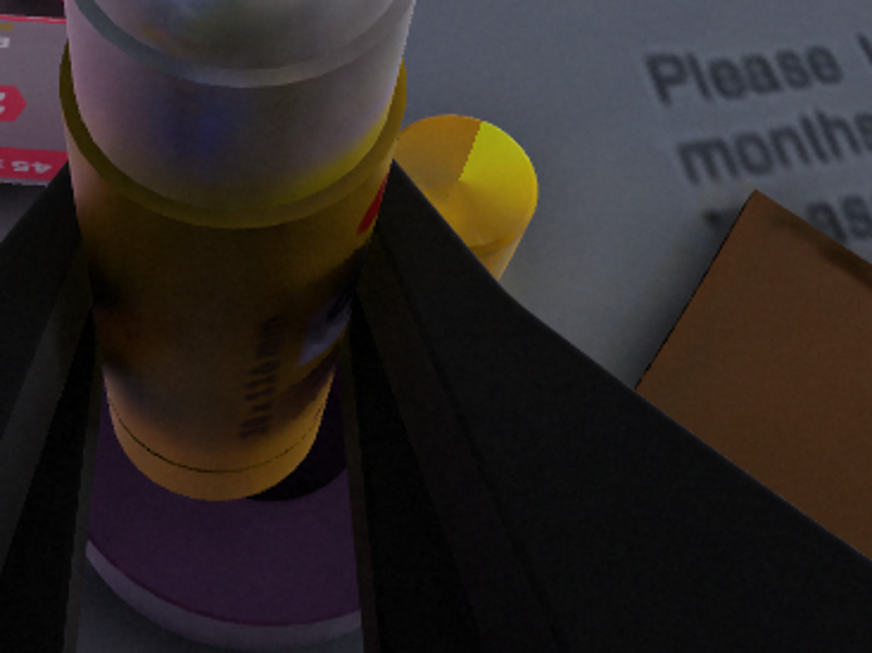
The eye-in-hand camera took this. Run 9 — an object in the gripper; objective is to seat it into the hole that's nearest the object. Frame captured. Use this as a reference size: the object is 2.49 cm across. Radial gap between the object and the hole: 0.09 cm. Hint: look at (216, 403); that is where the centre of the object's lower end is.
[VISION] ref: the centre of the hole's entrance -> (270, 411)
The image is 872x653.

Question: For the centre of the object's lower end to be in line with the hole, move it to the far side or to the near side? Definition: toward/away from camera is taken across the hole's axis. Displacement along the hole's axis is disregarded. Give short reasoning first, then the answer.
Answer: Lower end at (216, 403), hole at (270, 411)
Gap along the axis ≈ 24.7 mm
Pushed straight in, it lands at (211, 460)
Its miss has a component of 57.7 px to the near side
Scale that way ≈ 6.7 px/mm
Offset = 57.7 / 6.7 = 8.6 mm
So: Far side

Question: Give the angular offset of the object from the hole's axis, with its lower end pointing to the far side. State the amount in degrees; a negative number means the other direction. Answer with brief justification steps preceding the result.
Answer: If it were straight, the object would be seen about 19° from end-on
It's seen about 20° from end-on
Its back end leans 20 - 19 = 1° to the far side, so its lower end points to the near side
So: -1

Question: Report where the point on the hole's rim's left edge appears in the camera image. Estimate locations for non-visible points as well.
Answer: (174, 396)

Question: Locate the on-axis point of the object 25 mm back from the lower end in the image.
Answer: (220, 319)

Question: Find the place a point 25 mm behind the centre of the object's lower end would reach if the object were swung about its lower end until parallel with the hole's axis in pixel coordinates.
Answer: (223, 322)

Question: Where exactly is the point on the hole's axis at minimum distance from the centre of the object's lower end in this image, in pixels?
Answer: (283, 346)
